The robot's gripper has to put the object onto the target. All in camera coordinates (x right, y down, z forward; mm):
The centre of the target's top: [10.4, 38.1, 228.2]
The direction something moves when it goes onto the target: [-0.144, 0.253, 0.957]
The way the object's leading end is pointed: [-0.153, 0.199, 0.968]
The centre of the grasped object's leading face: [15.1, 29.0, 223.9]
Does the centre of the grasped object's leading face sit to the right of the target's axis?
Yes
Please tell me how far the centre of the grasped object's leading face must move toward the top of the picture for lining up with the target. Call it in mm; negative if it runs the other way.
-7.8
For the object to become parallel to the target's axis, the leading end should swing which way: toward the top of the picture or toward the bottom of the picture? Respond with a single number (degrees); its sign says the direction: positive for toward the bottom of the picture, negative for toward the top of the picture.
3
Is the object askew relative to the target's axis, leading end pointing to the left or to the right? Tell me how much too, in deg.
1° left
